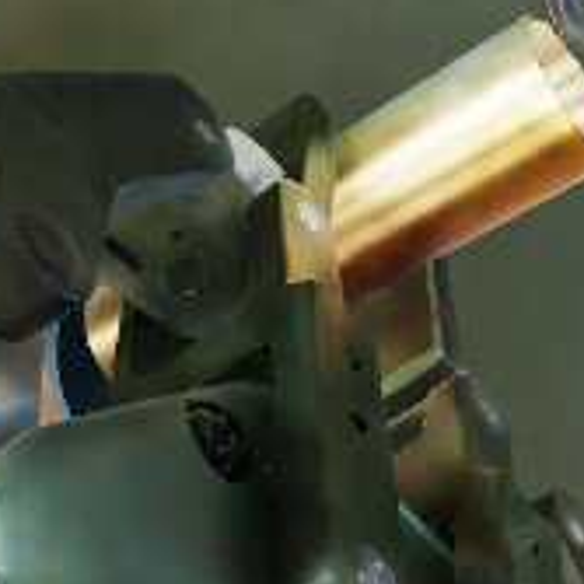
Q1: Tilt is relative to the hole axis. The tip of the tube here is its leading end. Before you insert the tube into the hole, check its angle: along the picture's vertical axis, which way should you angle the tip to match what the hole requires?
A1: Up
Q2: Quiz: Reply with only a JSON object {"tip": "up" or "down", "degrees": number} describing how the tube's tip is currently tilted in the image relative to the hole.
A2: {"tip": "down", "degrees": 18}
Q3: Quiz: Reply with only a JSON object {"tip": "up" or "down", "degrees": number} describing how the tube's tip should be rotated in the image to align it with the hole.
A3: {"tip": "up", "degrees": 18}
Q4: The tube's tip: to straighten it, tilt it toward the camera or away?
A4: Toward, by 5°.
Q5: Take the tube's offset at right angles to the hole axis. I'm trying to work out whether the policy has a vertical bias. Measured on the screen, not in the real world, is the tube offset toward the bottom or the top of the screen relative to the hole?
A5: Top
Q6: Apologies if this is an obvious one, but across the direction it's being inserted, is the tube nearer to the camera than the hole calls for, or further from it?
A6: further
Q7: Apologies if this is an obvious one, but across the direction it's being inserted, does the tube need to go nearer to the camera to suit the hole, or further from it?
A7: nearer
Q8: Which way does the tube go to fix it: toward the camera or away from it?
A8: Toward the camera, 3.3 mm.
